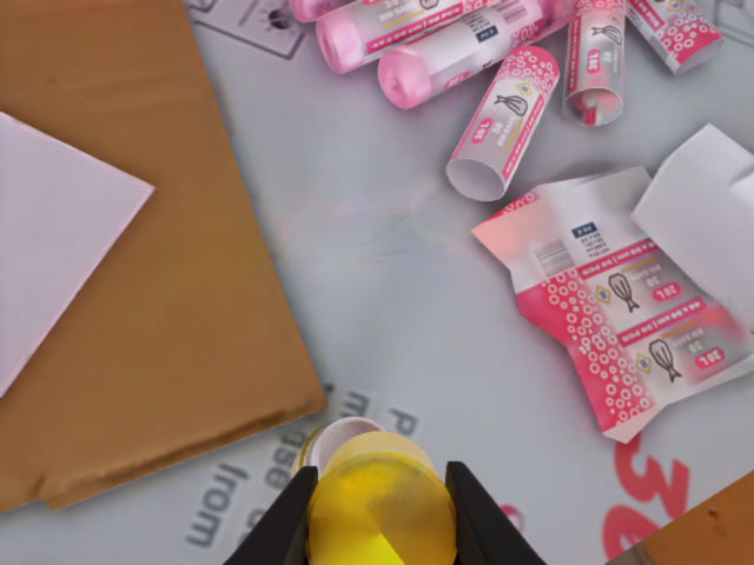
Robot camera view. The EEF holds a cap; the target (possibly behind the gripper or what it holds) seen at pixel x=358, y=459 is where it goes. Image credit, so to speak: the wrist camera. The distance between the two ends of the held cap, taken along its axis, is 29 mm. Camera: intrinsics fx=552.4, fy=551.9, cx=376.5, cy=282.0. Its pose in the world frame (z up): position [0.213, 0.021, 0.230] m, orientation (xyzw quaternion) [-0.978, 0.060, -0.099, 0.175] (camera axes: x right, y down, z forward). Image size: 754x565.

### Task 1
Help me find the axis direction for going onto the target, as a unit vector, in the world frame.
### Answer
[0.00, 0.00, -1.00]
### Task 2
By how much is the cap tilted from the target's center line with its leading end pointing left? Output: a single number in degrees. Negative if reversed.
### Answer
-9.5
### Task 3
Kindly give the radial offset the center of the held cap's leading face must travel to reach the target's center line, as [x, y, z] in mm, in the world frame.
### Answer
[-2.6, 7.6, 0.0]
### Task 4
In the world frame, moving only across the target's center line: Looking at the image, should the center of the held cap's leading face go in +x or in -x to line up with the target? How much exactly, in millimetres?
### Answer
3 mm -x
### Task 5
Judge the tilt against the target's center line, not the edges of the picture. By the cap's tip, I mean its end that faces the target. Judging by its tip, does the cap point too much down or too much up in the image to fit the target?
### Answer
up
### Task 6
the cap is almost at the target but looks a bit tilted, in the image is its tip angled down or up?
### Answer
its tip is angled up.
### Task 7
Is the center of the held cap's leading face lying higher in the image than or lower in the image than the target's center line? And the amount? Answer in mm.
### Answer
7 mm lower
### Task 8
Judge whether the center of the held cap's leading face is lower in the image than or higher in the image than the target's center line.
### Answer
lower
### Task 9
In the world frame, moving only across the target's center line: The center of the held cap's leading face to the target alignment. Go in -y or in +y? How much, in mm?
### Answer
8 mm +y
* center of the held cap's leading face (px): [379, 492]
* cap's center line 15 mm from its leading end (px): [380, 510]
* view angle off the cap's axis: 12.5 degrees
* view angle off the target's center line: 8.7 degrees
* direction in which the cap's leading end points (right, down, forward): [0.00, 0.14, 0.99]
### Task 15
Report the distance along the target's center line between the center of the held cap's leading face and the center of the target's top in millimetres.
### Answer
Can't tell exactly when looking along the axis: roughly 0 to 14 mm. A side view would settle it.
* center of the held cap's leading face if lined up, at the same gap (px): [362, 457]
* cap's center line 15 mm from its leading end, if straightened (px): [393, 492]
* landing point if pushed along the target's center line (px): [374, 492]
